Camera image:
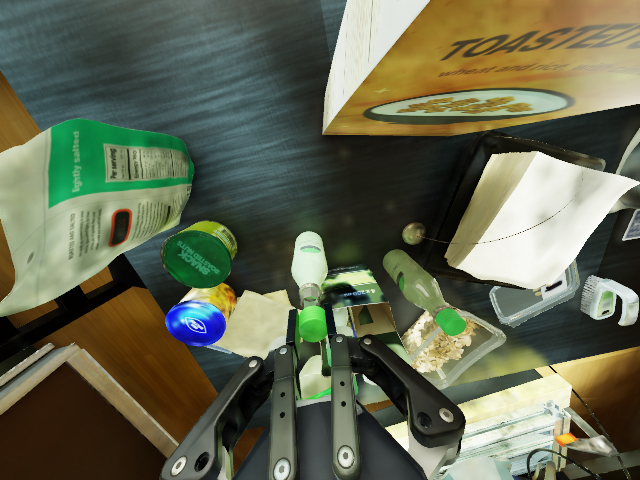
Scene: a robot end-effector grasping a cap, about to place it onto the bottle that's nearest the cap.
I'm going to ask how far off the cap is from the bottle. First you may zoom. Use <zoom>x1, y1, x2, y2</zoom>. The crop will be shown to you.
<zoom>250, 270, 350, 370</zoom>
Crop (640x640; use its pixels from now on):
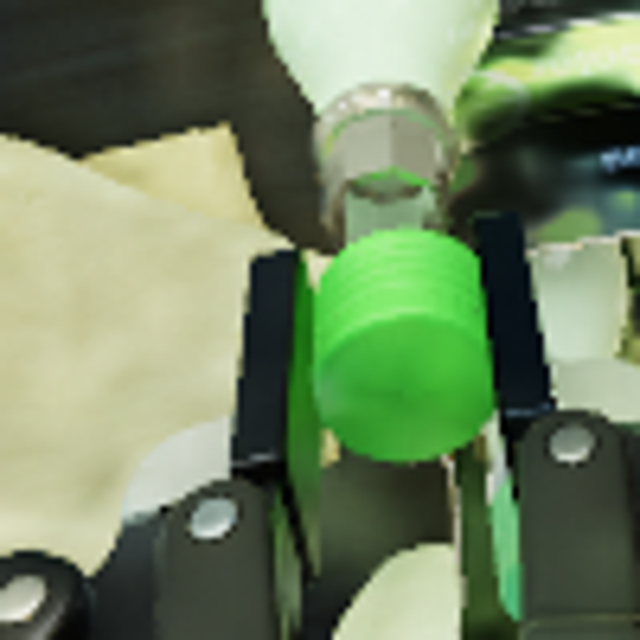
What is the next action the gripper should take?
Move the cap 2 mm left and 2 mm away from the camera. Then push it straight on.
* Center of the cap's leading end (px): [404, 295]
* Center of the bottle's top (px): [387, 221]
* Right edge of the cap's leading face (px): [492, 291]
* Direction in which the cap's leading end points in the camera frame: [-0.06, -0.34, 0.94]
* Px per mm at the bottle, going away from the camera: 5.1
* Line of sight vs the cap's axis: 41 deg
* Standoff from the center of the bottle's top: 19 mm
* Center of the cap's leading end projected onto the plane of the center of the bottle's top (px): [400, 208]
